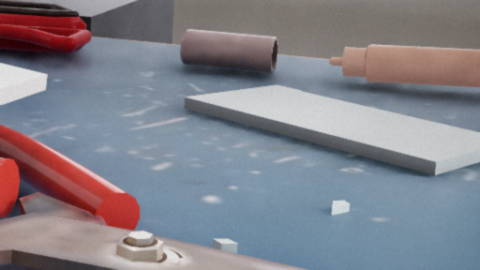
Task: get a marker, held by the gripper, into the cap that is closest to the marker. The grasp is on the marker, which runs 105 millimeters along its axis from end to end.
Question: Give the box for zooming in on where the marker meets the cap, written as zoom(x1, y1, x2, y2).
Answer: zoom(240, 0, 480, 240)
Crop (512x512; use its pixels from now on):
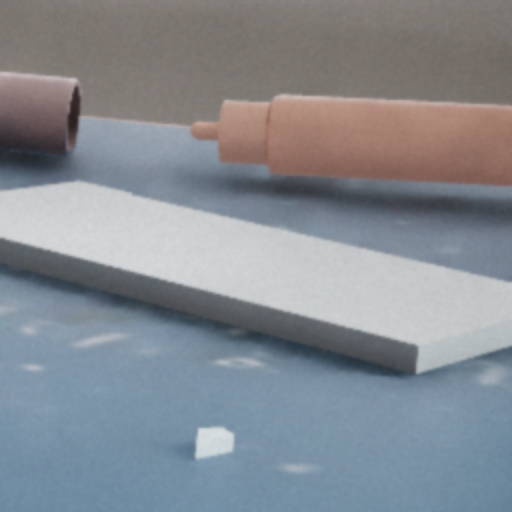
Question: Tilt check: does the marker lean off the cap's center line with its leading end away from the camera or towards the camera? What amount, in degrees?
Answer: Away, 4°
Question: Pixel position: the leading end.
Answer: [190, 130]
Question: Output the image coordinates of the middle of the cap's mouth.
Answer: [73, 117]
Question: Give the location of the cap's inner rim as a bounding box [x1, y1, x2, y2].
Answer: [67, 85, 79, 150]
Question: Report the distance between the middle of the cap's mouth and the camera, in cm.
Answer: 34.3 cm
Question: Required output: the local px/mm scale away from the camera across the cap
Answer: 1.1
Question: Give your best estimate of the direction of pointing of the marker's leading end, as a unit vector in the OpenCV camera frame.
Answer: [-0.97, -0.07, 0.25]
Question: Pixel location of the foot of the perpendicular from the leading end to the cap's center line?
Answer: [190, 129]
